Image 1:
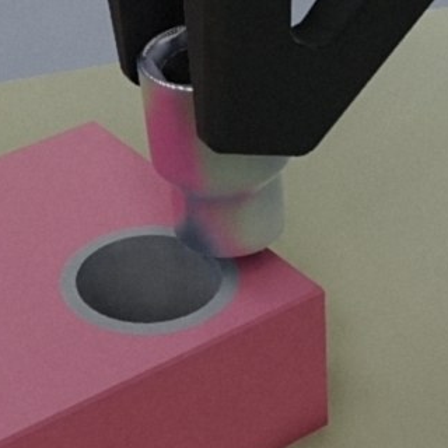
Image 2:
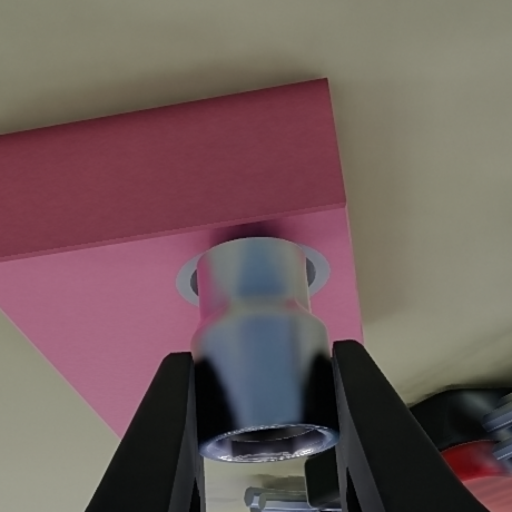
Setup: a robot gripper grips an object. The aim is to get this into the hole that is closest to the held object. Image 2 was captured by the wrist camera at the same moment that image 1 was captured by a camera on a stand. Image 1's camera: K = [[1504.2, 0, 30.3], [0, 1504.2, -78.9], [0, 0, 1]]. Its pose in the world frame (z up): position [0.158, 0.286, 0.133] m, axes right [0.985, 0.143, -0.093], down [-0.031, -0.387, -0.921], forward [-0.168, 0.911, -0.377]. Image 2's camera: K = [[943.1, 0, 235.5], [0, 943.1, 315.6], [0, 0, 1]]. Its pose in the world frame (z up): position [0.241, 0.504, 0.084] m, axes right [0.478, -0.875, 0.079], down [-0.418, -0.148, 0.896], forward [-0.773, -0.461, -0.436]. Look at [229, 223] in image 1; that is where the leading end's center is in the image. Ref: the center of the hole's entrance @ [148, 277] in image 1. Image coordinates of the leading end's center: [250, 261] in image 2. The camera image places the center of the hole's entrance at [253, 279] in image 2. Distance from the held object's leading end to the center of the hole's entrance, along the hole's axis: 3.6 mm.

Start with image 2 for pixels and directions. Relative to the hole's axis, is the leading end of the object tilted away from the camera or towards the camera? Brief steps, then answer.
If it were straight, the object would be seen about 61° from end-on
It's seen about 65° from end-on
Its tail end leans 65 - 61 = 4° away from the camera, so its leading end points towards the camera
=> towards
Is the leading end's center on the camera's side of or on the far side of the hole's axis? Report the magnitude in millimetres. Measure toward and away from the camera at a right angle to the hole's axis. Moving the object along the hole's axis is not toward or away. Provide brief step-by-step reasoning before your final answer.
Image 2: leading end at [250, 261], hole at [253, 279]
Image 1: leading end at [229, 223], hole at [148, 277]
Let g be the gap along the axis, d the offset away from image 2's camera, and s the offset to the right in image 2
s ≈ -0.1 mm
In image 2 it looks -2.4 mm out along the axis: 0.88 g + 0.47 d = -2.4
In image 1 it looks 10.7 mm across the axis (right is positive): -0.9 d + 0.43 s = 10.7
Solving: g = 3.6 mm, d = -11.9 mm
=> camera's side, 11.9 mm
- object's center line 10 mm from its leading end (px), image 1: [221, 156]
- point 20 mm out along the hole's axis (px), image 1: [137, 136]
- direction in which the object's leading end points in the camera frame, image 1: [0.15, 0.90, 0.40]
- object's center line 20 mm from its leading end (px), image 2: [265, 408]
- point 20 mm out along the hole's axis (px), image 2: [266, 410]
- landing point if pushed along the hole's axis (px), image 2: [248, 237]
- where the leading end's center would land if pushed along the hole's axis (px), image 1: [231, 247]
